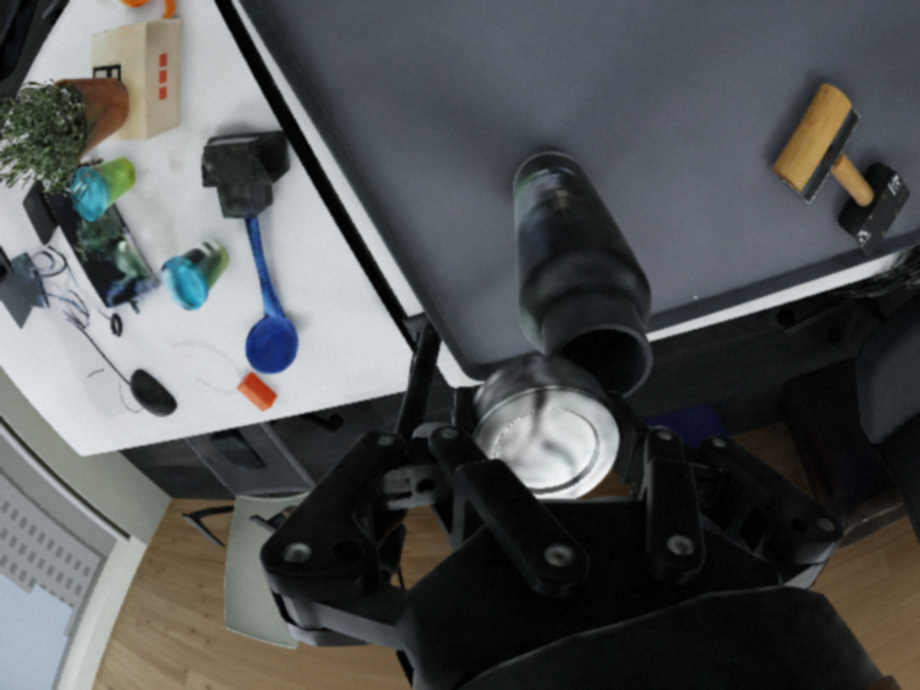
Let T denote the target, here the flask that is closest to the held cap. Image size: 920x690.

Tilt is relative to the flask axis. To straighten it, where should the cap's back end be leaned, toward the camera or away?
It should be leaned away from the camera.

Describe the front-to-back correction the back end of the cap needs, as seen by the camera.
Leaning away from the camera

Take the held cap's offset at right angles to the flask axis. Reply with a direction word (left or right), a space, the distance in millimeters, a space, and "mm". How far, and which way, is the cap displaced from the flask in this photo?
left 28 mm

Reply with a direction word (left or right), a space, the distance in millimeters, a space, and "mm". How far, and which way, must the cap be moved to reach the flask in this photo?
right 28 mm

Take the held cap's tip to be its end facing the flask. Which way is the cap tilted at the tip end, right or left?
Left

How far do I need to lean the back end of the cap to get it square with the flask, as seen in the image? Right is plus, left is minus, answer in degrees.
-8°

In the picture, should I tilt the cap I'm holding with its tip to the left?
No
